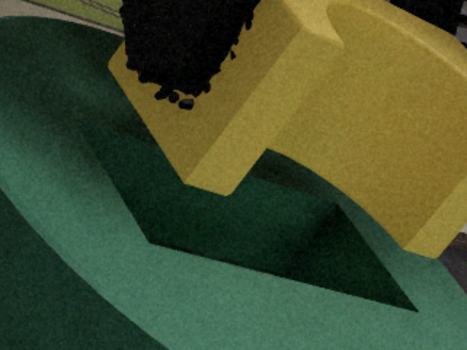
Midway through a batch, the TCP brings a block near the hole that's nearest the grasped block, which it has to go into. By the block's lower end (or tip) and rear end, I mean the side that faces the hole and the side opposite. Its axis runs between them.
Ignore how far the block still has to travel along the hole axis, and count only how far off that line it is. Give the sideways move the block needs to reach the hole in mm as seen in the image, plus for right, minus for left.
+1.9 mm
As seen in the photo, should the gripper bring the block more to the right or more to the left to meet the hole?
It should bring it more to the right.
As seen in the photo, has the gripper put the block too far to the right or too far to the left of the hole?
It has put it too far to the left.
